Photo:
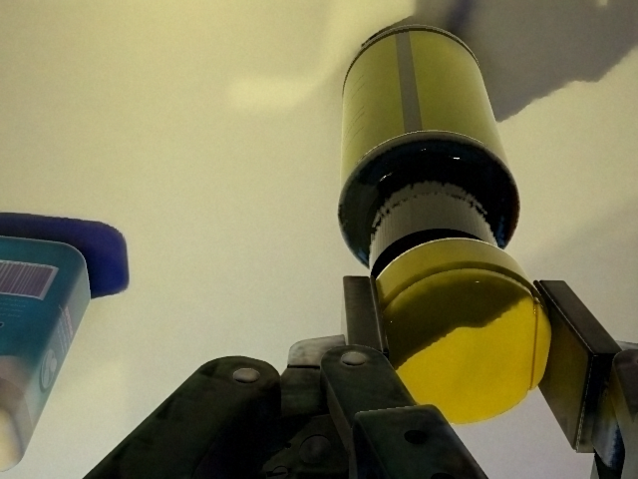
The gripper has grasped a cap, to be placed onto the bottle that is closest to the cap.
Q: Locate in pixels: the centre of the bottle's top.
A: (435, 281)
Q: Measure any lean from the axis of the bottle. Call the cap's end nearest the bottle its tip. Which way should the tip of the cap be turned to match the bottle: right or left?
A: Right
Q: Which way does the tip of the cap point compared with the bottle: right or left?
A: Left
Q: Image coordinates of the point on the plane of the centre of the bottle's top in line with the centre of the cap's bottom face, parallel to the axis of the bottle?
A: (445, 285)
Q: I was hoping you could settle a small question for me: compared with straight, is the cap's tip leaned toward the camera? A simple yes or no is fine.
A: No
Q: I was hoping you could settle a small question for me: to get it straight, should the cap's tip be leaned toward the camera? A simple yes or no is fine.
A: Yes
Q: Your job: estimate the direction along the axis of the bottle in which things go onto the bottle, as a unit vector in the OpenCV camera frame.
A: [0.05, -0.61, 0.79]
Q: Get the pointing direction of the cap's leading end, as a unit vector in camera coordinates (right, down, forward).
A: [-0.02, -0.45, 0.89]
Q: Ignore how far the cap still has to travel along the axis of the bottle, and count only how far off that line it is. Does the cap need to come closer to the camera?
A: Yes.
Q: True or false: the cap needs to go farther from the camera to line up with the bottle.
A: False
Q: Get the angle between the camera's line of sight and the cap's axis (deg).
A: 34.3°
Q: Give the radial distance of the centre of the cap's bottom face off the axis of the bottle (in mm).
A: 2.7 mm
